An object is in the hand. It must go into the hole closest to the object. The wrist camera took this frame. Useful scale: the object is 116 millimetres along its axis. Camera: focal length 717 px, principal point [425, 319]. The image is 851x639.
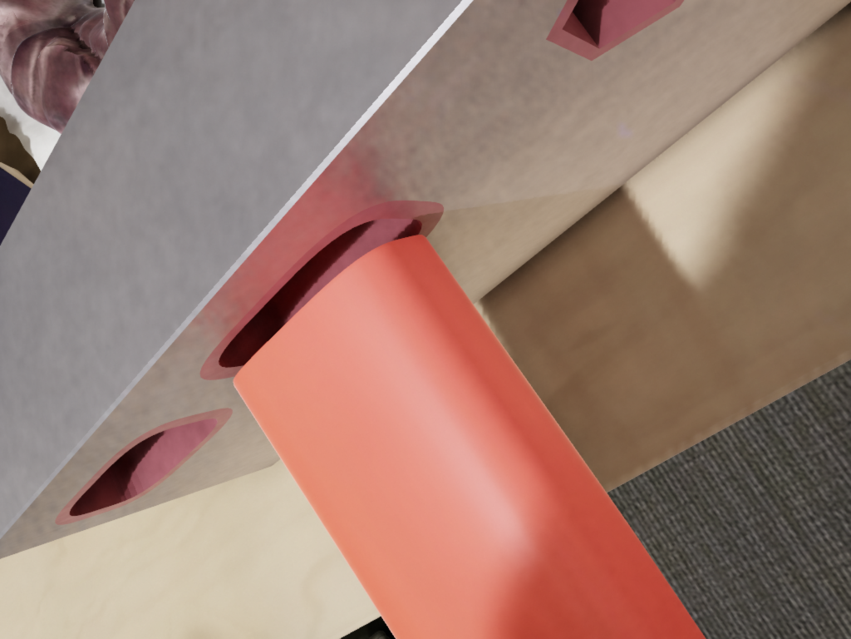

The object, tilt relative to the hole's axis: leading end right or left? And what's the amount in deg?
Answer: left, 5 degrees
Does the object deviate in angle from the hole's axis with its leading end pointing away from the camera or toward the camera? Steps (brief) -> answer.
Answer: If it were straight, the object would be seen about 71° from end-on
It's seen about 77° from end-on
Its tail end leans 77 - 71 = 6° away from the camera, so its leading end points toward the camera
Answer: toward
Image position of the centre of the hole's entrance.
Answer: [316, 298]
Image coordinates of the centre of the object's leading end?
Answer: [324, 312]
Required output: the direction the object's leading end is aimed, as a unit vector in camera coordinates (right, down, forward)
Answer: [-0.56, -0.82, 0.14]
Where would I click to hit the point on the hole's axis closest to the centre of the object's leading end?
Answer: [324, 312]
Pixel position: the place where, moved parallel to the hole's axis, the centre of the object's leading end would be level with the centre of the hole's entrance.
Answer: [316, 298]
